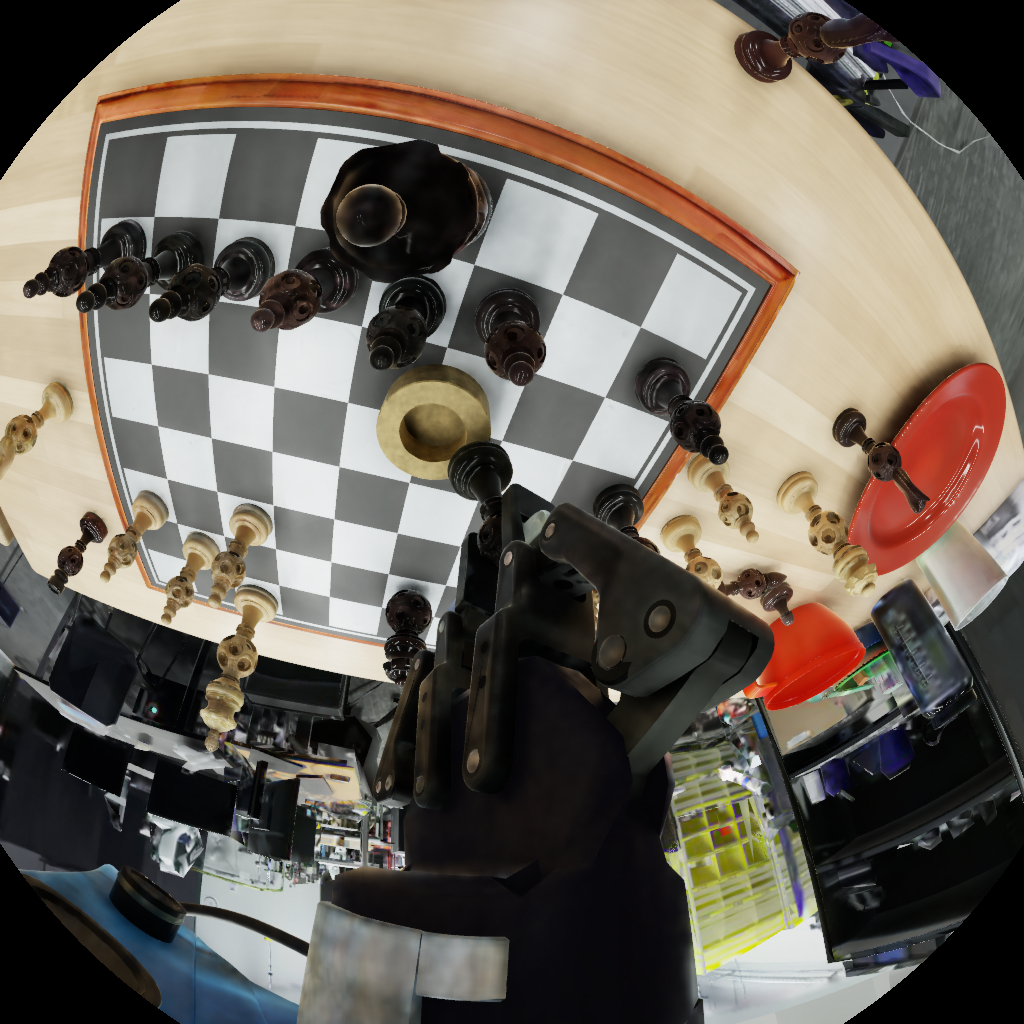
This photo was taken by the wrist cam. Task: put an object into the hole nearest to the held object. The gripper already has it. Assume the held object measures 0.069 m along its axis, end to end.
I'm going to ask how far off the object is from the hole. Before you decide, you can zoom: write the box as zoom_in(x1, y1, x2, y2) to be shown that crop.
zoom_in(340, 320, 590, 570)
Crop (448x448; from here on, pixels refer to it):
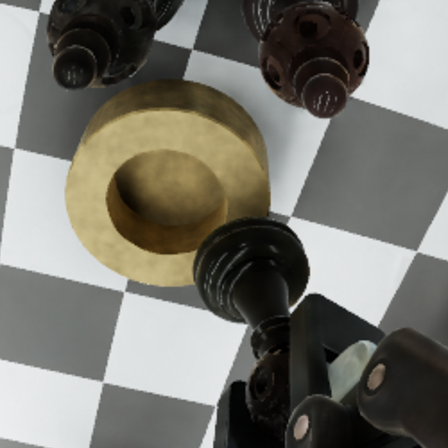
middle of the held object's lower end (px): (248, 261)
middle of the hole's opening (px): (166, 204)
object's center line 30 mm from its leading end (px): (281, 347)
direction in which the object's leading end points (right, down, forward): [-0.29, -0.70, 0.65]
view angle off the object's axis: 42°
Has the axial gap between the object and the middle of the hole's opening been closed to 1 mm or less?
no
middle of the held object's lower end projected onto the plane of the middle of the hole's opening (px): (247, 241)
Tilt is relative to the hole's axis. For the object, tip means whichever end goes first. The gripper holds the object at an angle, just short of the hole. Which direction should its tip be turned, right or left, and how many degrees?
Right, 14 degrees
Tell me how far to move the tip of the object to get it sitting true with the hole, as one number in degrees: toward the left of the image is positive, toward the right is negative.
-14°
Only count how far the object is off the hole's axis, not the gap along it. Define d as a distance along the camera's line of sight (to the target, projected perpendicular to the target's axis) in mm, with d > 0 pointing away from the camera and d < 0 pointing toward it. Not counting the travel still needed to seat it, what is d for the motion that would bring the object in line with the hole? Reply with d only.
-9.6
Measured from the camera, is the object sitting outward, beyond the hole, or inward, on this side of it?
Outward
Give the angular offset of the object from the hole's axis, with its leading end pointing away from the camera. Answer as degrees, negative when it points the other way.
-4
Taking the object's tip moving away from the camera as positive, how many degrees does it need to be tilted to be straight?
4°
